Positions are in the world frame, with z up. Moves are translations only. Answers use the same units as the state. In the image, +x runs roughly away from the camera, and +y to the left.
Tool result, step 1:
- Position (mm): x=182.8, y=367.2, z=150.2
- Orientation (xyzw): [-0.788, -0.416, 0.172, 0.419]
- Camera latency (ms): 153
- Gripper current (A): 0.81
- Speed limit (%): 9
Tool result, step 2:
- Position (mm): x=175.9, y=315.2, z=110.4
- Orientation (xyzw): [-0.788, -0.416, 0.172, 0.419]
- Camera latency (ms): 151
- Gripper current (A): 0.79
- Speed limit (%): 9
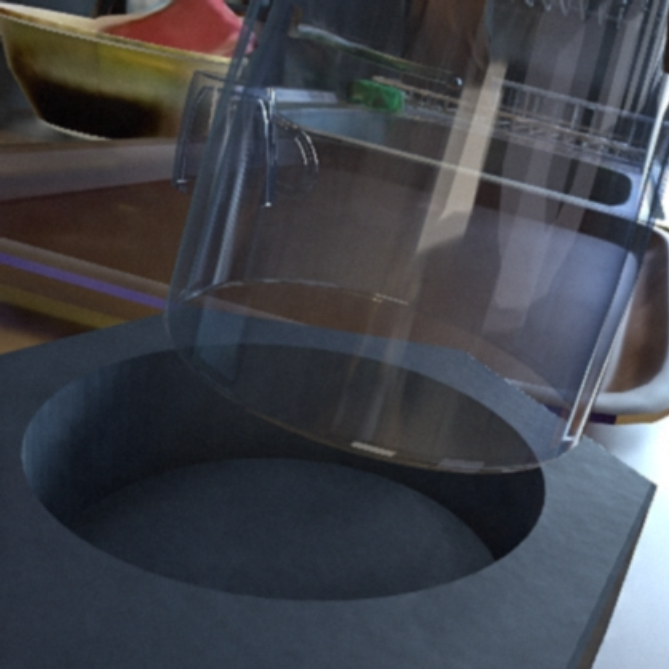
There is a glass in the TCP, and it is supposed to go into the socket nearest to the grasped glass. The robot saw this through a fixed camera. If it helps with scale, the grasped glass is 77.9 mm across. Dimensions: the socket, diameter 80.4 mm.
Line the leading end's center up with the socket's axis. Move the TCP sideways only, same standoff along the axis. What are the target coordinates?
x=157.3, y=326.3, z=110.4
